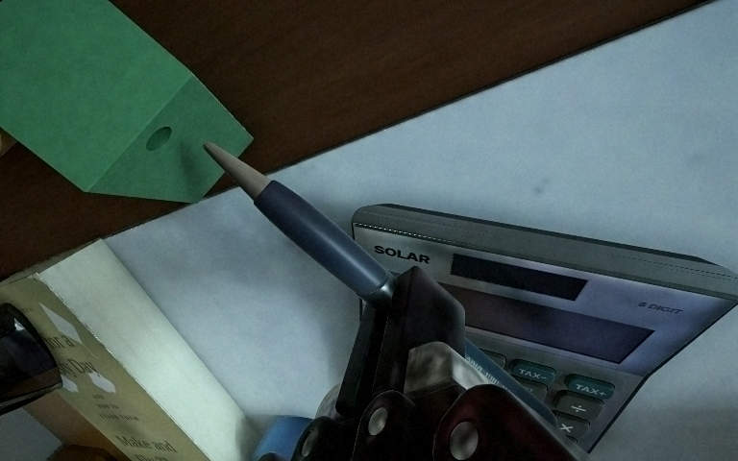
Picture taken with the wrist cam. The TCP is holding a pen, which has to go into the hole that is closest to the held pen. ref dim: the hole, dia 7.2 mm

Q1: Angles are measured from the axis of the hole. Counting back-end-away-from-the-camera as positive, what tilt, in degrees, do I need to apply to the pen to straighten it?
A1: -10 degrees

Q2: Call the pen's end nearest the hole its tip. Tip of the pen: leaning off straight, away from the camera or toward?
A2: Toward

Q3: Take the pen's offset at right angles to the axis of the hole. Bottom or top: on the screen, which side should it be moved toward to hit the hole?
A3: bottom

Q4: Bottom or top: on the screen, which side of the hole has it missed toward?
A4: top

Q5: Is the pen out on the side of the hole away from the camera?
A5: No

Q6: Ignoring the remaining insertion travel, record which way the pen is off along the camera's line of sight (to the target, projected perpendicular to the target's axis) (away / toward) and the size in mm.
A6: Toward, 2.5 mm

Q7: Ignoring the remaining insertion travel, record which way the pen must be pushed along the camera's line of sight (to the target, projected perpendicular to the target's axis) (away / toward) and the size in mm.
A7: Away, 2.5 mm
